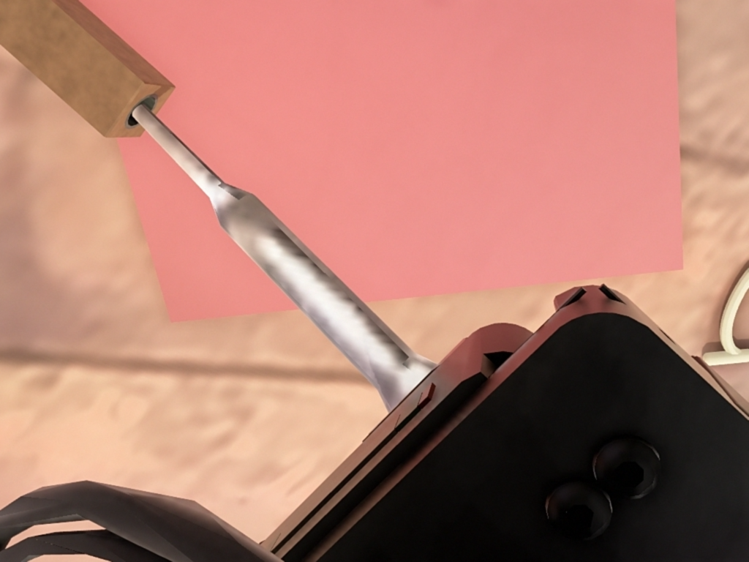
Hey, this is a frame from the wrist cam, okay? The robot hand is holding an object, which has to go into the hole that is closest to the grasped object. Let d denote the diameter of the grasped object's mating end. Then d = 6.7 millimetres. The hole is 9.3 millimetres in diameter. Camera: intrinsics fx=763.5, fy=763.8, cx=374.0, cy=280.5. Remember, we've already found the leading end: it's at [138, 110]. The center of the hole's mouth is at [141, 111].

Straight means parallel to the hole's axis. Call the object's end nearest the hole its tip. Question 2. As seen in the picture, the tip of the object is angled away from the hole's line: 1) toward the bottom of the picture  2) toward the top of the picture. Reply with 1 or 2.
2
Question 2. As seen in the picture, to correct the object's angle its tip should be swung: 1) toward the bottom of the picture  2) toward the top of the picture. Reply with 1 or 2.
1
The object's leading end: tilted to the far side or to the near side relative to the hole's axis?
Far side
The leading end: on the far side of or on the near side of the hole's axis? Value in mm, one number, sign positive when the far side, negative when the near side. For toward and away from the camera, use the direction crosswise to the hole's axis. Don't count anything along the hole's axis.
-2.6
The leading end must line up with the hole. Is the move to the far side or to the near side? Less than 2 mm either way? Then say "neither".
Far side
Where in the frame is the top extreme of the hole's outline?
[154, 97]
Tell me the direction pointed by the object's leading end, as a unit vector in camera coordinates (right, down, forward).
[-0.70, -0.70, 0.13]
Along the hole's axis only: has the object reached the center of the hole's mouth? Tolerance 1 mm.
Yes
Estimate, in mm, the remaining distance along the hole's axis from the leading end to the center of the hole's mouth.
0.4 mm
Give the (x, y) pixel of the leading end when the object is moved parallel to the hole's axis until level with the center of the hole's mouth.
[137, 109]
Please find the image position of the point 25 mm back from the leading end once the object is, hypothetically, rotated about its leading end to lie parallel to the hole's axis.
[216, 179]
